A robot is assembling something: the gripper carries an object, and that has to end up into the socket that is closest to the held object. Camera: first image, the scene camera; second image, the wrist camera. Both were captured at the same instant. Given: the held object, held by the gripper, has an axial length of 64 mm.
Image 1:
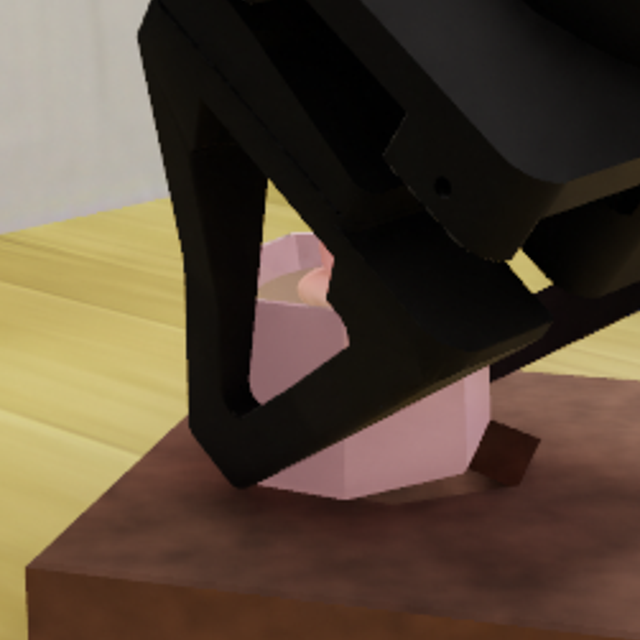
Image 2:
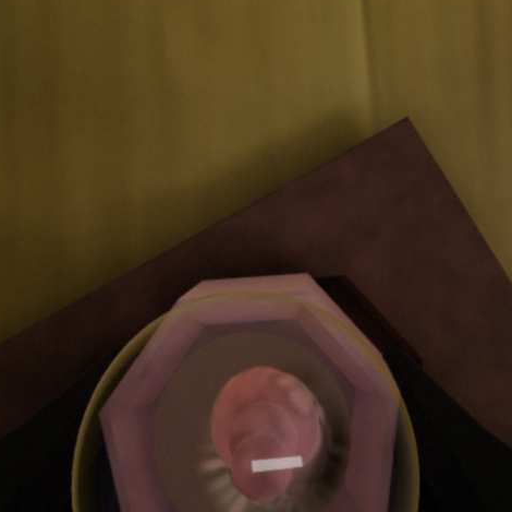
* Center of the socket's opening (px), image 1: [389, 448]
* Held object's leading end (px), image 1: [348, 441]
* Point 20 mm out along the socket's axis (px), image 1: [391, 335]
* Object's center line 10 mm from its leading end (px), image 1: [346, 386]
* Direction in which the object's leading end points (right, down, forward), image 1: [0.06, 0.92, 0.39]
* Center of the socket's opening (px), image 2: [299, 401]
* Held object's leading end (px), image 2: [262, 391]
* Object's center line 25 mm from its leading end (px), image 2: [258, 416]
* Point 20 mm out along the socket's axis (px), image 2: [313, 421]
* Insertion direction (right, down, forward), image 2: [-0.07, 0.21, 0.98]
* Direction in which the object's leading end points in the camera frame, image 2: [0.02, 0.20, 0.98]
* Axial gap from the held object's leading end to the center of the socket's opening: 2.5 mm
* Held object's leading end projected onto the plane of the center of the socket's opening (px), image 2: [261, 389]
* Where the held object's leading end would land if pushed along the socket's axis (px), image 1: [348, 455]
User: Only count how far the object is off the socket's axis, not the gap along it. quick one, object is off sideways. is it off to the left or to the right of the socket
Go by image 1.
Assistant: to the left
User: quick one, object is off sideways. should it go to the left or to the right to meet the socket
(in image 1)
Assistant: to the right
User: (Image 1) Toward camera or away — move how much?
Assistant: 4.0 mm away from the camera.
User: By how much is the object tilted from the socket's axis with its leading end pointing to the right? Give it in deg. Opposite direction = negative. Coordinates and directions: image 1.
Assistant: 3
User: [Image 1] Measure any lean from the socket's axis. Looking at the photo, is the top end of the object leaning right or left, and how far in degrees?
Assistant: Left, 3°
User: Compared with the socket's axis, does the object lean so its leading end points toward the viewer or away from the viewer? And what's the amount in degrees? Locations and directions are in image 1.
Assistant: 4° away
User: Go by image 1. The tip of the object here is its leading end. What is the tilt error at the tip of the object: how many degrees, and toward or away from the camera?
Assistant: 4° away from the camera
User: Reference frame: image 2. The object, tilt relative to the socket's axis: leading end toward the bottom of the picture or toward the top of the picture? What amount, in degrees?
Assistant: 0°
